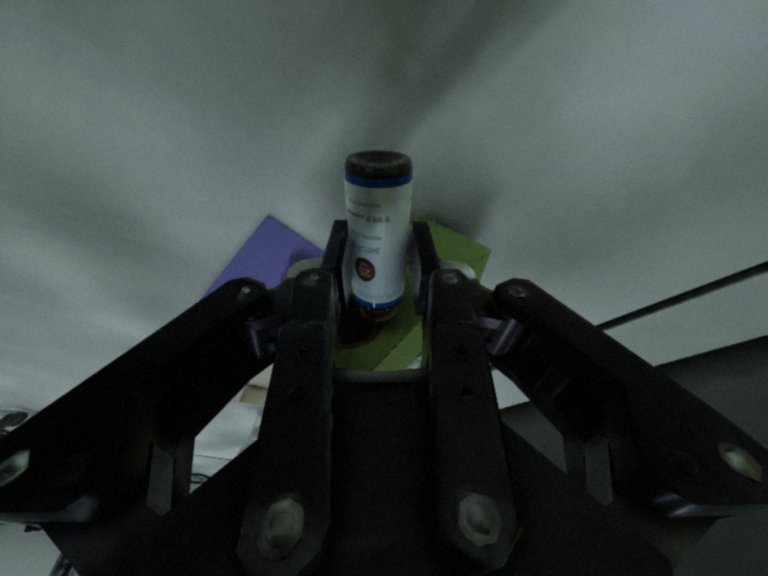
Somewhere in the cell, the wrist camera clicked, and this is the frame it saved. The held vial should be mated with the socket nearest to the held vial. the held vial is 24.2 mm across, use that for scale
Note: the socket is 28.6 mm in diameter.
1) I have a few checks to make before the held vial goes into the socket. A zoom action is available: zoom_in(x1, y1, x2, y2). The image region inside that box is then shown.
zoom_in(250, 120, 520, 390)
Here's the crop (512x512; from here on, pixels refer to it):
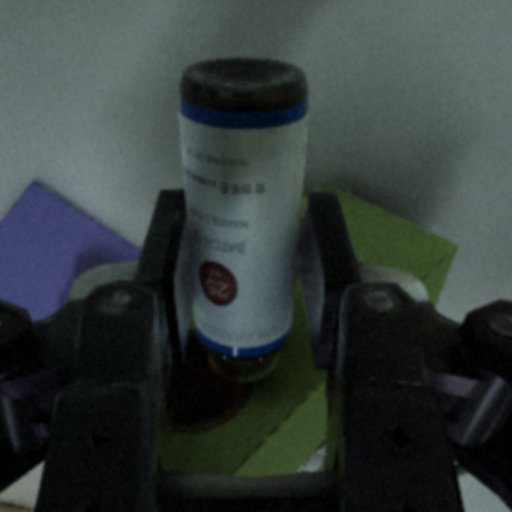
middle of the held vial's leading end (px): [243, 356]
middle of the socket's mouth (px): [190, 377]
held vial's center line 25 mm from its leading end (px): [243, 278]
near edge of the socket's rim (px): [192, 424]
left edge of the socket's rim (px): [135, 382]
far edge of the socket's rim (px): [188, 336]
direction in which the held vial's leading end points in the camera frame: [-0.01, 0.78, 0.63]
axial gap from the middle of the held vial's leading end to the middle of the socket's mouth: 0.47 cm
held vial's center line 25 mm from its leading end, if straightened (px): [241, 288]
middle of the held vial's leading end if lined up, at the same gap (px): [188, 366]
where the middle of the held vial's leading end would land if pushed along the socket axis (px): [243, 367]
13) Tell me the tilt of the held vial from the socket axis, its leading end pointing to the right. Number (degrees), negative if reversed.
-2
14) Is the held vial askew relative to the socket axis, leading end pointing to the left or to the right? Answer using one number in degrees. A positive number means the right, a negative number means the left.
-2
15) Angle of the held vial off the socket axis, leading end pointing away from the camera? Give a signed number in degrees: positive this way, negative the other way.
-9
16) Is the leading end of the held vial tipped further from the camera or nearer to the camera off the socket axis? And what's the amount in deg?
9 degrees nearer
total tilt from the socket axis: 9 degrees
